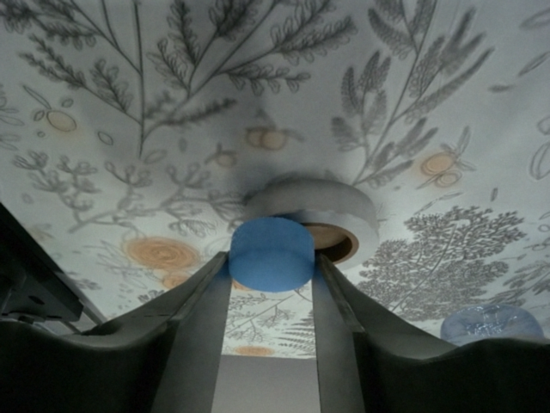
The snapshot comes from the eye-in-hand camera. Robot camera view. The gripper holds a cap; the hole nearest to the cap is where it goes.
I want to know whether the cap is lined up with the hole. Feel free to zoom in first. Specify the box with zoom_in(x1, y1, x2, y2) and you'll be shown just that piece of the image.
zoom_in(130, 50, 420, 340)
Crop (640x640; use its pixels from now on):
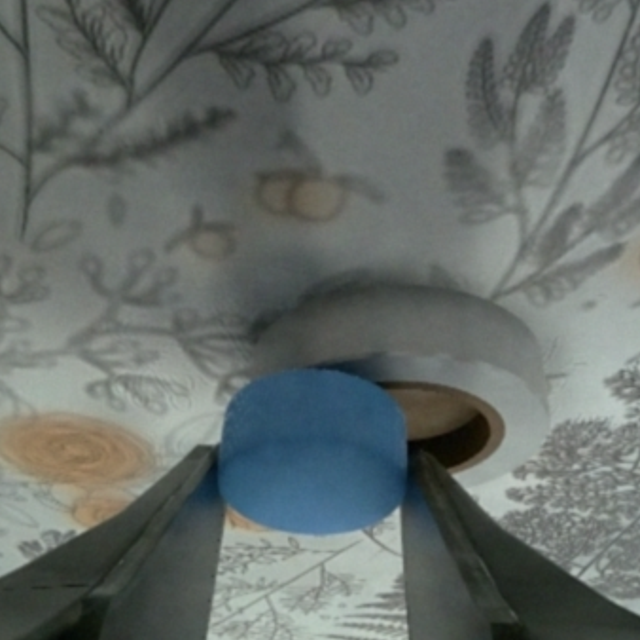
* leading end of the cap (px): (314, 424)
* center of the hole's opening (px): (396, 436)
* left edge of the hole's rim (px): (303, 436)
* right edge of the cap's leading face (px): (405, 425)
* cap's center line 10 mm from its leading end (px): (312, 472)
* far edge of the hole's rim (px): (393, 476)
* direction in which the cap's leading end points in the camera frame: [0.04, -0.76, 0.65]
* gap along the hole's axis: 4.1 mm
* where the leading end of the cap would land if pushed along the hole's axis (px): (315, 404)
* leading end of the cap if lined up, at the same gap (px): (397, 455)
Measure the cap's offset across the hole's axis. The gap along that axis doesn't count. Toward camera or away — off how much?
12.1 mm toward the camera.
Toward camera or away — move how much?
12.1 mm away from the camera.
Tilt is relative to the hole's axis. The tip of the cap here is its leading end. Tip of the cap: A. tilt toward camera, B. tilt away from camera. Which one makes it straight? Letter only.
A
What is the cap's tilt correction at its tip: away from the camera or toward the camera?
The tip needs 7° toward the camera.
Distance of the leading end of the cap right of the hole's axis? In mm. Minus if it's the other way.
-15.2
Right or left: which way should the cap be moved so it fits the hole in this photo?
right
